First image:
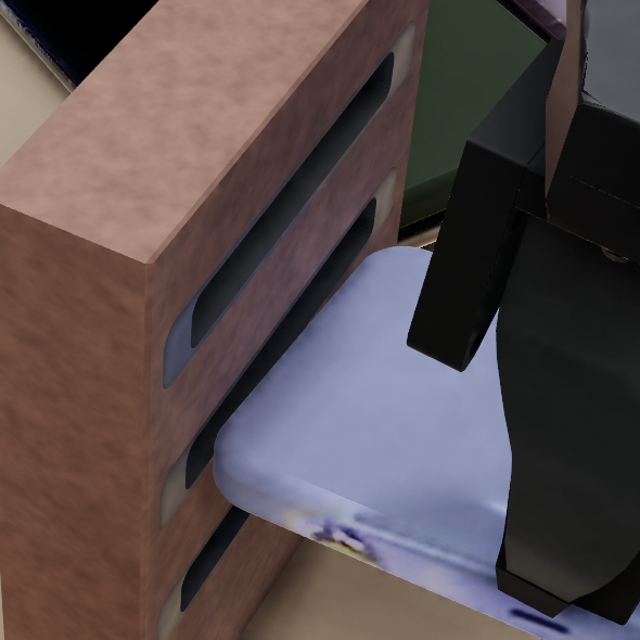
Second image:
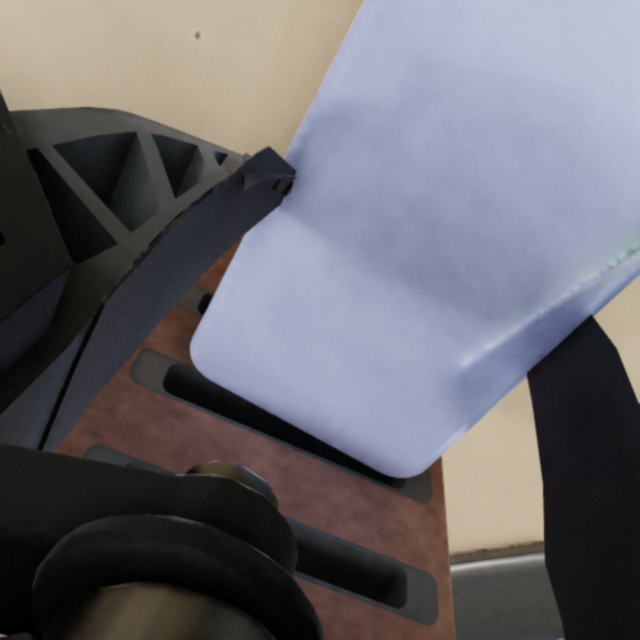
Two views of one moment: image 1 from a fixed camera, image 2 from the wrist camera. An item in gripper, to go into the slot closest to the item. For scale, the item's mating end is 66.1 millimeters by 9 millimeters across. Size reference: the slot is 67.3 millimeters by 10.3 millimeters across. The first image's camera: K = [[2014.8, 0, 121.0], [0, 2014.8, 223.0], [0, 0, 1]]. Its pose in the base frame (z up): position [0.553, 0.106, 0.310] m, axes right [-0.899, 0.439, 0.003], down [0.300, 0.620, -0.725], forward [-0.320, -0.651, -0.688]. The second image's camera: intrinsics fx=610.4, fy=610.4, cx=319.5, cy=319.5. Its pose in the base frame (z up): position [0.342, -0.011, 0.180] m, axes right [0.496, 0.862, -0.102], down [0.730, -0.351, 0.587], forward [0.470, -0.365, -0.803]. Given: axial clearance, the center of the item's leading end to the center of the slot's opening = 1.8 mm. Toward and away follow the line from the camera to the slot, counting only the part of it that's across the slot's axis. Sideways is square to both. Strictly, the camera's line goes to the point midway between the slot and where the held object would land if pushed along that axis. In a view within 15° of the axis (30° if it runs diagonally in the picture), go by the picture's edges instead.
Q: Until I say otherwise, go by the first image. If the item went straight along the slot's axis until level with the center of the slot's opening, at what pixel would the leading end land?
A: [282, 348]

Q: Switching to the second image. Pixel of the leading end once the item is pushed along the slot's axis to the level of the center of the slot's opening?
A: [295, 423]

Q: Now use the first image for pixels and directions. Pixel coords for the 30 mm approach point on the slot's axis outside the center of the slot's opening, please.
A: [457, 405]

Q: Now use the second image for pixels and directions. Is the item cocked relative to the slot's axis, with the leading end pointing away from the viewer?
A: yes

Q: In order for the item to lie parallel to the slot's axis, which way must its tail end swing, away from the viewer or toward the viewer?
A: away

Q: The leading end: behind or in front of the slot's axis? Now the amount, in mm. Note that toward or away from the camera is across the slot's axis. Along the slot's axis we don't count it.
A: behind, 2.5 mm

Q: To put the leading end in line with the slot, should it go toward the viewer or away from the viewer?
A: toward

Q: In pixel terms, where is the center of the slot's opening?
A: [290, 428]

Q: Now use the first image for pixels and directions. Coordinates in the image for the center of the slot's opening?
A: [286, 334]

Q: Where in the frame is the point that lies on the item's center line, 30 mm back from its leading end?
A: [463, 419]

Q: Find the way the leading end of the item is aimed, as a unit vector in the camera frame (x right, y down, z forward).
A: [-0.85, -0.32, 0.41]

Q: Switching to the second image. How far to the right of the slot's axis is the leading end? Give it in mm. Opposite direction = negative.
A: 0.3

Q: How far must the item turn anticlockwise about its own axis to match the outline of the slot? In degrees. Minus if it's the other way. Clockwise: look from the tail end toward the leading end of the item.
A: 6

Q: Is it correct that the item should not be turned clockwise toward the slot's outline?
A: Yes

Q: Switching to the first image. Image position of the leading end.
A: [292, 352]

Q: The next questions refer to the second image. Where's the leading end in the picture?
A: [298, 418]

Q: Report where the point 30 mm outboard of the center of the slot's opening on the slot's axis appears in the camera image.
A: [346, 348]

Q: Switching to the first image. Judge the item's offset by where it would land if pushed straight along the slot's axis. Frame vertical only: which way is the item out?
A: Toward the bottom

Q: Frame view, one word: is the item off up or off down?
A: down
